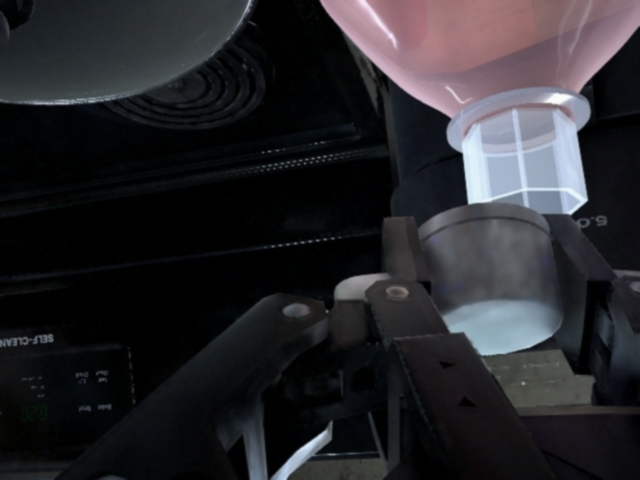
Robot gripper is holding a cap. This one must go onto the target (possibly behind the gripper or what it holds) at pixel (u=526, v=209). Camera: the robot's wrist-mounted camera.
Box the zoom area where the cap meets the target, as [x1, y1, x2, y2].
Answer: [250, 50, 640, 440]
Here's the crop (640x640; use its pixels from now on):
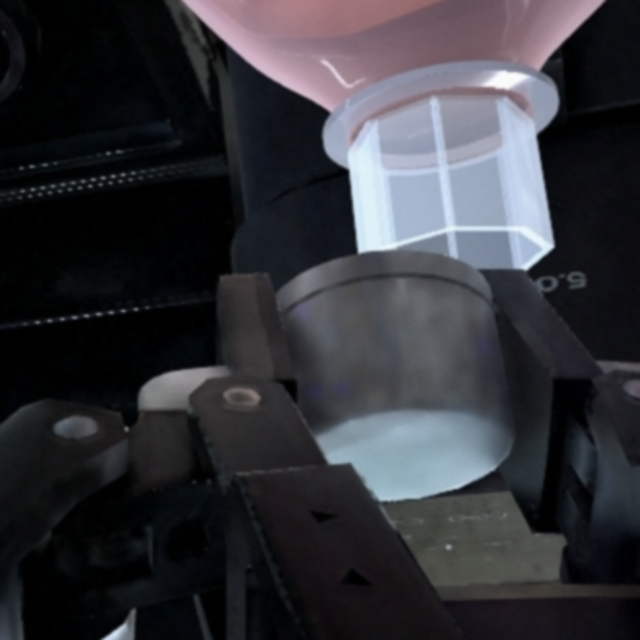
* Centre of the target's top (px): (454, 261)
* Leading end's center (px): (375, 310)
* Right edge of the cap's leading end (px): (490, 292)
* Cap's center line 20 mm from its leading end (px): (394, 435)
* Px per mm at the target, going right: 7.3
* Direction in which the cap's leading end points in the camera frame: [0.00, -0.84, 0.55]
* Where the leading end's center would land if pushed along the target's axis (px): (370, 271)
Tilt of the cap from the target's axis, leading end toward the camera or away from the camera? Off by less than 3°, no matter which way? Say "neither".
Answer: Away
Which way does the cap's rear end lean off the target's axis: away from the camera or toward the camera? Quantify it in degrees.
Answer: Toward, 14°
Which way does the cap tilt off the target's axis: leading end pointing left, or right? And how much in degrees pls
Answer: Left, 2°
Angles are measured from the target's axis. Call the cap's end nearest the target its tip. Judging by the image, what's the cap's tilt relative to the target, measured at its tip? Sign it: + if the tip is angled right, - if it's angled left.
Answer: -2°
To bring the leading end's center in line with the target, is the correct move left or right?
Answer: Right
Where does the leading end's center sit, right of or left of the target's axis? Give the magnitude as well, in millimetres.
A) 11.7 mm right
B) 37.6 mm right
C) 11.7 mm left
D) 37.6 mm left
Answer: C
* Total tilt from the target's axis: 14°
